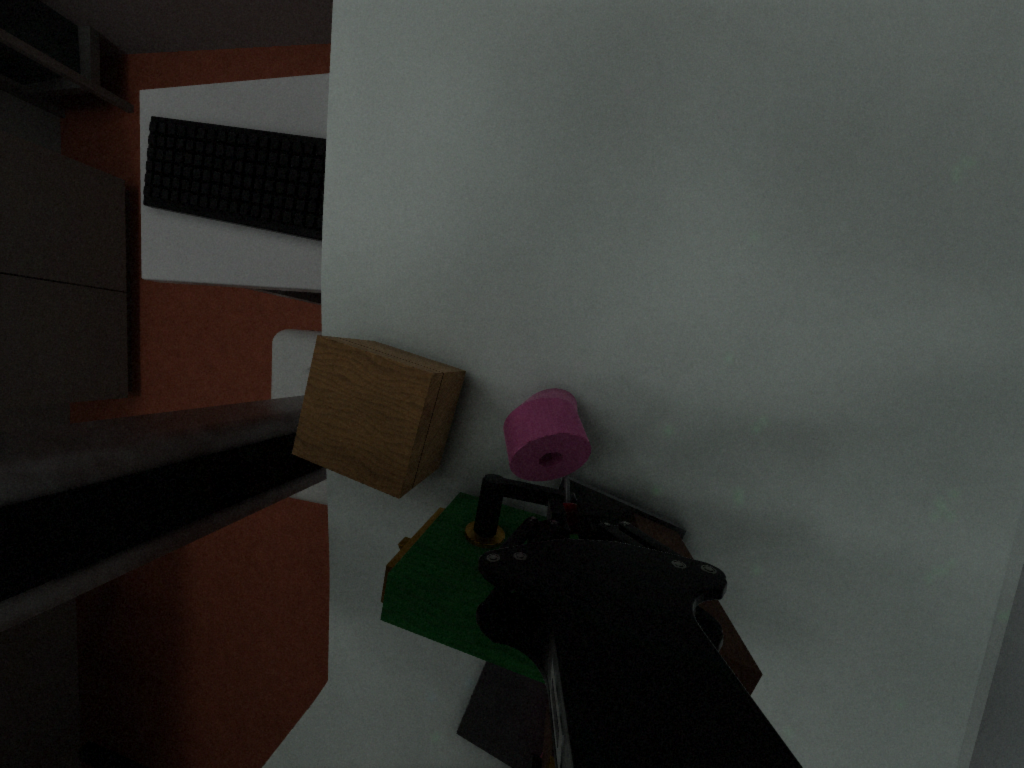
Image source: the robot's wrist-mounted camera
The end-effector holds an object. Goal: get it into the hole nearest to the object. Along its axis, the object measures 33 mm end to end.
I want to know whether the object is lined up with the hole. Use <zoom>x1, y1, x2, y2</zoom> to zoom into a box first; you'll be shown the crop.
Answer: <zoom>510, 390, 650, 530</zoom>
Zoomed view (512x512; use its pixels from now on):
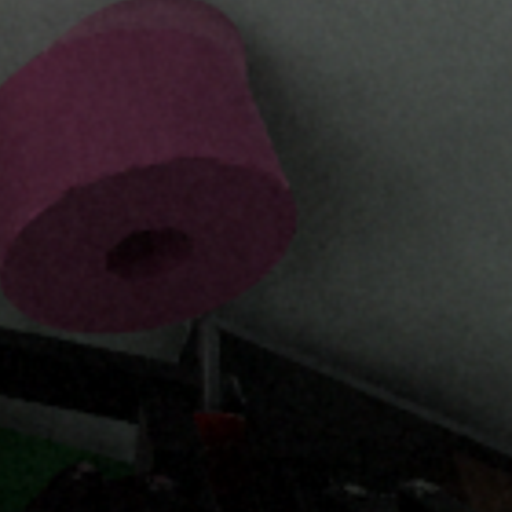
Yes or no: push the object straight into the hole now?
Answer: No. Tilt the object's rear end 15 degrees right and 13 degrees to the near side, pivoting on its leading end. Shift the object 6.6 mm left. Then slide it straight in.
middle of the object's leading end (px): x=206, y=312
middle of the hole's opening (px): x=149, y=254
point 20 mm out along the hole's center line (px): x=178, y=357
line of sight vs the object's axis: 76 degrees
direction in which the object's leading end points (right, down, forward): [0.05, -0.86, 0.50]
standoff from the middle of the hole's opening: 13.4 mm
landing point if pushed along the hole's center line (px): x=185, y=245
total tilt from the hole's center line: 20 degrees
